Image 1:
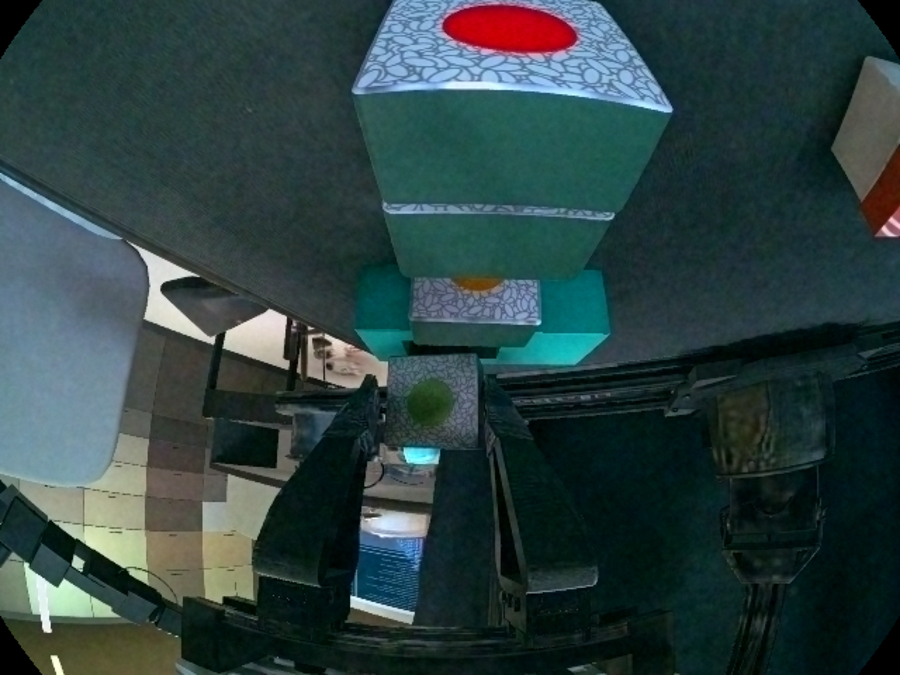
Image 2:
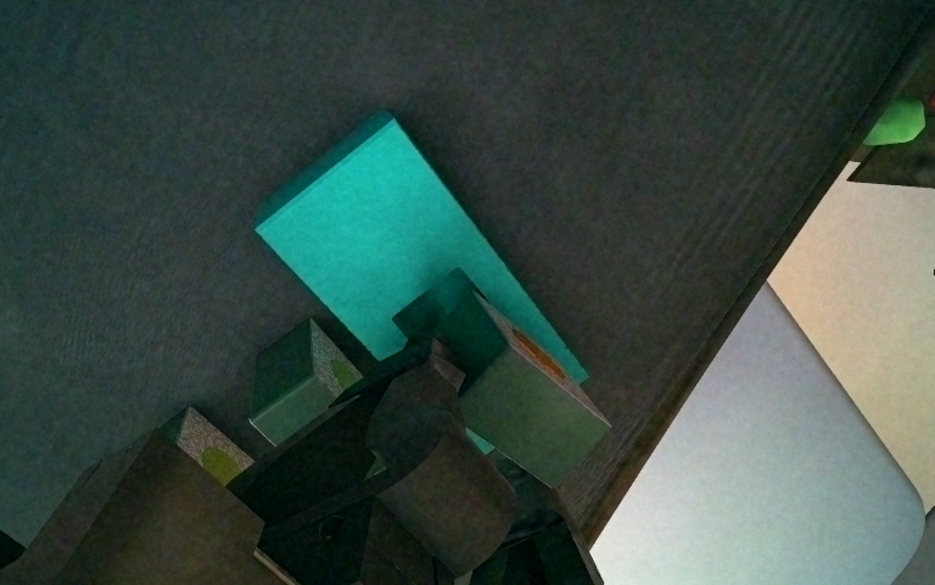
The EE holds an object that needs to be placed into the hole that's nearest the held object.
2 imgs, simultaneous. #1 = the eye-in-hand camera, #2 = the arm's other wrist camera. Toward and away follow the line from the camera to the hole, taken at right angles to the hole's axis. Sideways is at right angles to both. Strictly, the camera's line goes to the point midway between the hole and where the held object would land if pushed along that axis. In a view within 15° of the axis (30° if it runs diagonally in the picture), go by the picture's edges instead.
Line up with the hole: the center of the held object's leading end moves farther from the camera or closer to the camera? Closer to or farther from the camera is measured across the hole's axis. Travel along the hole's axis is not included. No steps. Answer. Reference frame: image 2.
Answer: Closer
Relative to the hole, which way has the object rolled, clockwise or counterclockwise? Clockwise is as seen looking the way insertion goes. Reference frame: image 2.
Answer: Counterclockwise
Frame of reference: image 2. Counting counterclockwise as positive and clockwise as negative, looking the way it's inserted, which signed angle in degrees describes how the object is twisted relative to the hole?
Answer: 11°
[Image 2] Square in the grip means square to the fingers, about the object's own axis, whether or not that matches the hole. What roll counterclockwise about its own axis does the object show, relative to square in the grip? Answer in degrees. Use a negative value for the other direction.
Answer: 13
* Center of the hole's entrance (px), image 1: (451, 350)
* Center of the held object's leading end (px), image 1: (437, 360)
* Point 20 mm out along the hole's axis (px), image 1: (450, 397)
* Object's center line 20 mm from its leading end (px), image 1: (436, 407)
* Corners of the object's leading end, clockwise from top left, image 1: (388, 355), (477, 352), (483, 365), (404, 367)
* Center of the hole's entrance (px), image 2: (466, 341)
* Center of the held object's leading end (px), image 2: (491, 353)
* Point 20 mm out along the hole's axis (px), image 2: (483, 374)
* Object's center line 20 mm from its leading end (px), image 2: (512, 387)
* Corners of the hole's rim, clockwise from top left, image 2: (389, 319), (459, 264), (536, 361), (472, 411)
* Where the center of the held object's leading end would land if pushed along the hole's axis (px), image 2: (488, 347)
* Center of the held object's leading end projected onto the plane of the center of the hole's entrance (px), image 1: (437, 352)
